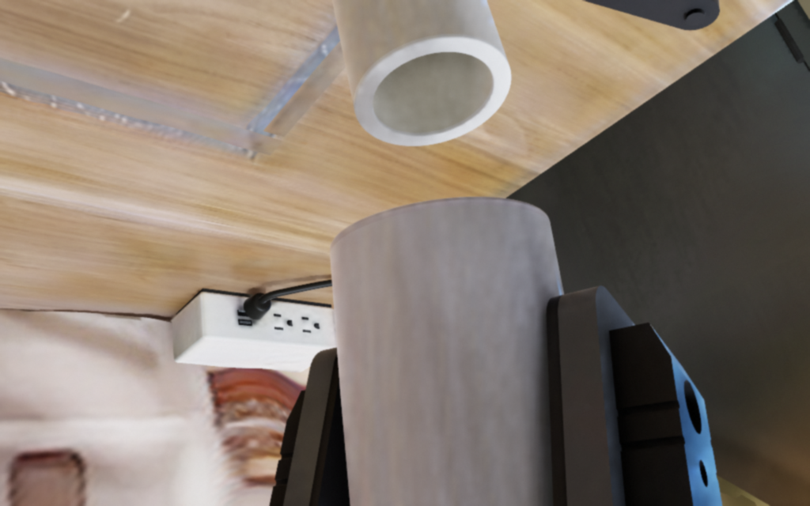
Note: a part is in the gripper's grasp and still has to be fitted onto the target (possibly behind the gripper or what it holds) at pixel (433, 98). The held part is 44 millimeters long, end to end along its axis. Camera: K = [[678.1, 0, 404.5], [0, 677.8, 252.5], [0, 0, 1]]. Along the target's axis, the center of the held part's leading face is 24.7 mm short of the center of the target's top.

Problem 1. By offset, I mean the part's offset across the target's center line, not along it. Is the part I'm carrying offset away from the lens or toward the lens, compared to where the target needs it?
It's offset away from the lens.

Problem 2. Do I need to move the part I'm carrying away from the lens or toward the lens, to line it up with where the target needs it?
I need to move it toward the lens.

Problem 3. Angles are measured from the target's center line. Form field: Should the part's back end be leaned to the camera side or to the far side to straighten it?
The back end should be leaned 8.0° to the camera side.

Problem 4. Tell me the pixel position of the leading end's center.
[439, 238]

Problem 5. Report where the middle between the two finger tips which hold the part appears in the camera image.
[473, 380]

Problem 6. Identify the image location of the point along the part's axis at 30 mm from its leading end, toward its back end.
[465, 438]

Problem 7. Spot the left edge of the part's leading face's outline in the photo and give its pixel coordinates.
[332, 254]

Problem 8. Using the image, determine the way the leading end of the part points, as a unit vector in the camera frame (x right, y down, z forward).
[-0.11, -0.95, 0.30]

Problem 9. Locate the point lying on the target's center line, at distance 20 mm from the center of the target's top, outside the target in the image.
[460, 199]

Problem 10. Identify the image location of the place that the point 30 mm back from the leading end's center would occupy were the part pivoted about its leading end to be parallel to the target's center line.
[486, 431]

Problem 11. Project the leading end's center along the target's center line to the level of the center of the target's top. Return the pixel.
[407, 112]
